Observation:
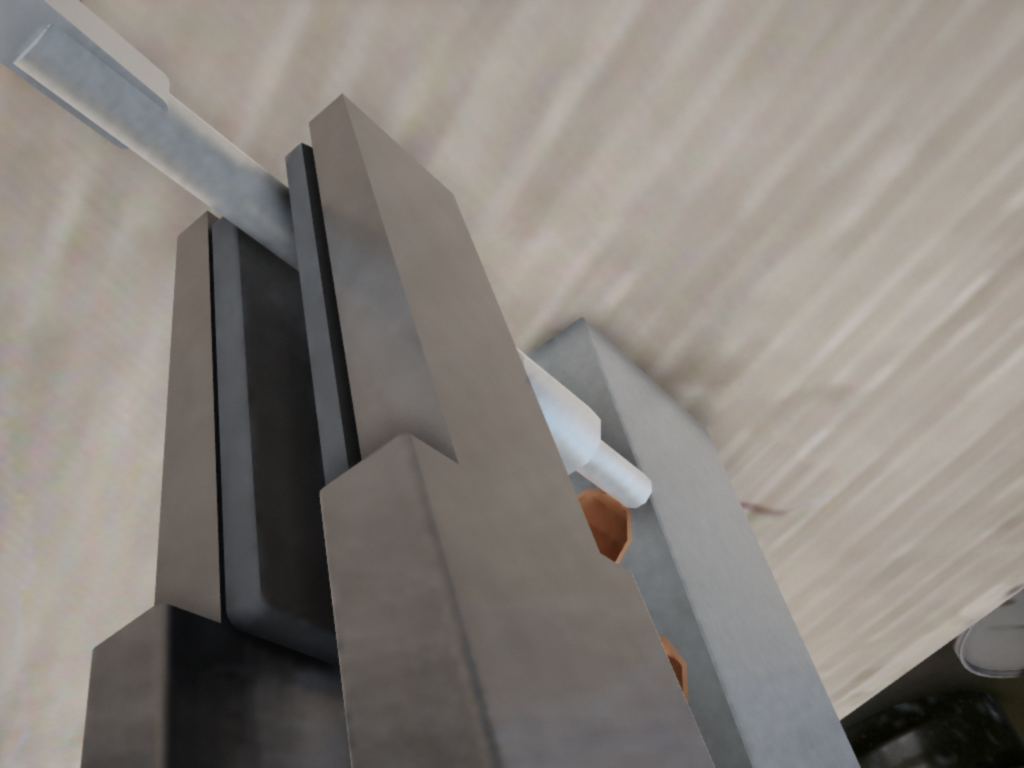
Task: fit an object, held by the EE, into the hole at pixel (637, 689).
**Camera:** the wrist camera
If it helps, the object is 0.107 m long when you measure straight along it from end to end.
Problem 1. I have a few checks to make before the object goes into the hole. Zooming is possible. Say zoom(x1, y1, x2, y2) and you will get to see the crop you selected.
zoom(270, 178, 860, 768)
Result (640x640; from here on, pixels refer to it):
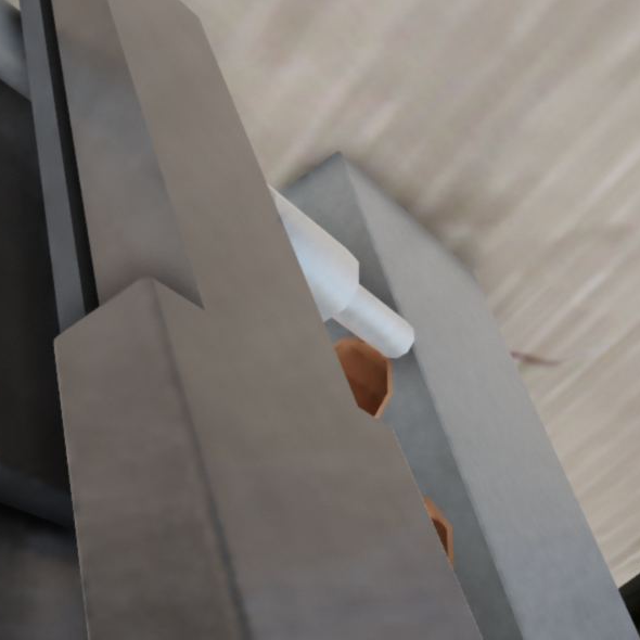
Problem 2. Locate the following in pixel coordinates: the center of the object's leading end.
[396, 339]
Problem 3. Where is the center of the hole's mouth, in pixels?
[398, 555]
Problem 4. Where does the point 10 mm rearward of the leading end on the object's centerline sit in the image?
[350, 304]
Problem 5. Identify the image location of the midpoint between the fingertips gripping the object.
[52, 46]
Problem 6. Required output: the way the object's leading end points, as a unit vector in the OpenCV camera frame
[0.59, 0.46, 0.66]
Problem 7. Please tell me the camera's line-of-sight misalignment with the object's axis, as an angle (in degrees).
40
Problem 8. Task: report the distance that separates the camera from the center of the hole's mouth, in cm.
12.9 cm
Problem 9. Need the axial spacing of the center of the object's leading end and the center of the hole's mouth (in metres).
0.0068
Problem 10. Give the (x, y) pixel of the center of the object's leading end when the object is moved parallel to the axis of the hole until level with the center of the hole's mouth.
[425, 361]
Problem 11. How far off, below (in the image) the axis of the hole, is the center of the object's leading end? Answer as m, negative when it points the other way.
-0.0206
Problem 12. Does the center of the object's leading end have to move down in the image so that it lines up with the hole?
yes
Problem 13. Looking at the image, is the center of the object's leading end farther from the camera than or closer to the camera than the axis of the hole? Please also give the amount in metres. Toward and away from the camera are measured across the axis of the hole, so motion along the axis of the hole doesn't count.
0.0105 m farther
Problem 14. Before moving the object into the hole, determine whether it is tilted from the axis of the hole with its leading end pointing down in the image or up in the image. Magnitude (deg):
1° down
